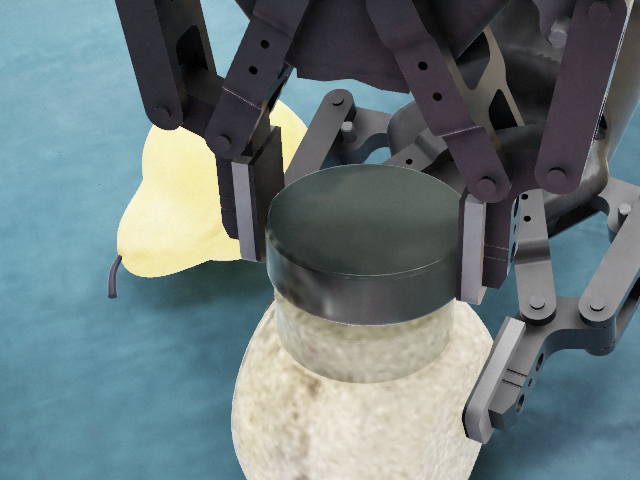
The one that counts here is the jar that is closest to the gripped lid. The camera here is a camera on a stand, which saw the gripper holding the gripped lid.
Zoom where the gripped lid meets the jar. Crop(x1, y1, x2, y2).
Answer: crop(130, 70, 520, 460)
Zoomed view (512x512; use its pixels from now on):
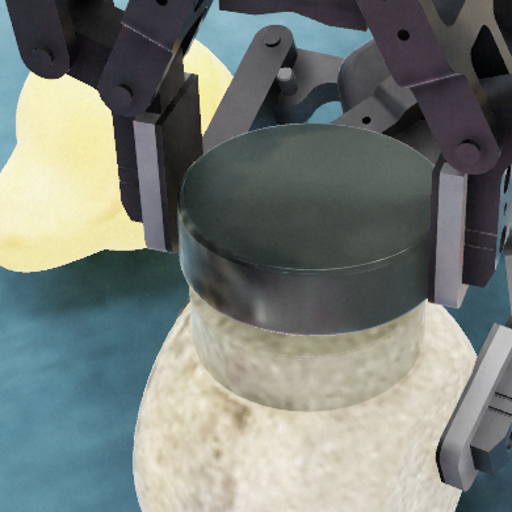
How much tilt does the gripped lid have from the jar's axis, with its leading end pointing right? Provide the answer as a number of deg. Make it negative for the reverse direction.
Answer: -1
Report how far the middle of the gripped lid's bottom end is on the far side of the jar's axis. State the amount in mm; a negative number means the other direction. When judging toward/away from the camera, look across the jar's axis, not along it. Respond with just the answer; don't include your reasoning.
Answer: 1.3
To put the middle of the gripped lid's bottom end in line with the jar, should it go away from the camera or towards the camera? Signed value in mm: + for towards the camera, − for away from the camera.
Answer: 1.3
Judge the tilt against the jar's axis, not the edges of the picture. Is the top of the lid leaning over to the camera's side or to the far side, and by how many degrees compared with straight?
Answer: To the far side, 5 degrees.
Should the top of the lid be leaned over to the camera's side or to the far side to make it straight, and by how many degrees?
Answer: To the camera's side, 5 degrees.
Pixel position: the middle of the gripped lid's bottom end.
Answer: [312, 255]
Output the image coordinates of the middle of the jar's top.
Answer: [307, 275]
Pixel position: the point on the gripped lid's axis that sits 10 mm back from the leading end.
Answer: [312, 219]
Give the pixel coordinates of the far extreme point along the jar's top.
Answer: [307, 201]
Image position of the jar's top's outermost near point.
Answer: [308, 359]
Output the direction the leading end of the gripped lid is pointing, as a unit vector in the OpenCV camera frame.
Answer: [0.01, 0.82, 0.57]
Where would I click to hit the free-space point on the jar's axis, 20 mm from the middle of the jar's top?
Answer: [307, 207]
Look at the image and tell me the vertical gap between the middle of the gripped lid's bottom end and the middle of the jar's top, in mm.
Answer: 4.9
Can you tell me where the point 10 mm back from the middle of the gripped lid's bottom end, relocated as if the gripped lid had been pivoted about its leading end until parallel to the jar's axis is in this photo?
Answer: [312, 222]
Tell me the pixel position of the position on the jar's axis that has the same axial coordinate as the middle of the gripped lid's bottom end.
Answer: [307, 259]
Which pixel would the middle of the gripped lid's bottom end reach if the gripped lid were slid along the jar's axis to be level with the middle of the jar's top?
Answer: [312, 272]
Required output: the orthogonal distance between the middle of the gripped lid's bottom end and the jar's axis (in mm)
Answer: 1.7
